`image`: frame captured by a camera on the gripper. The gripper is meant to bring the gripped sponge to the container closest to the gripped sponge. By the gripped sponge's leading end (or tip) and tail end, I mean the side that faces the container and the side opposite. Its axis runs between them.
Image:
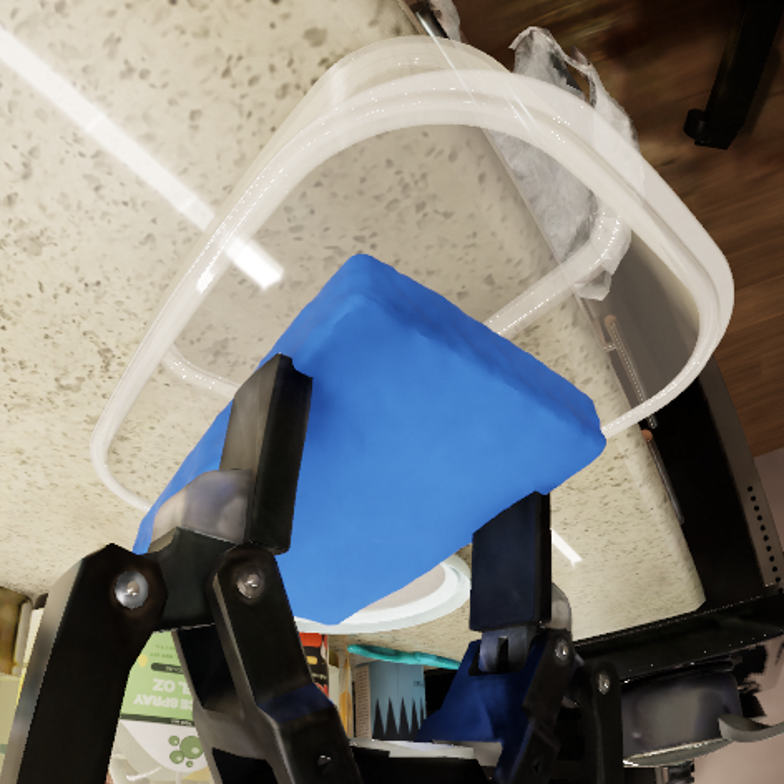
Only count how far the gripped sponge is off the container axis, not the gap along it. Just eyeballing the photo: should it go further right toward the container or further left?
It should go further right.
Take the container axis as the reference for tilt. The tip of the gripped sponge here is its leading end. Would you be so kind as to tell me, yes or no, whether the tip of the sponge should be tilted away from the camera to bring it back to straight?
No
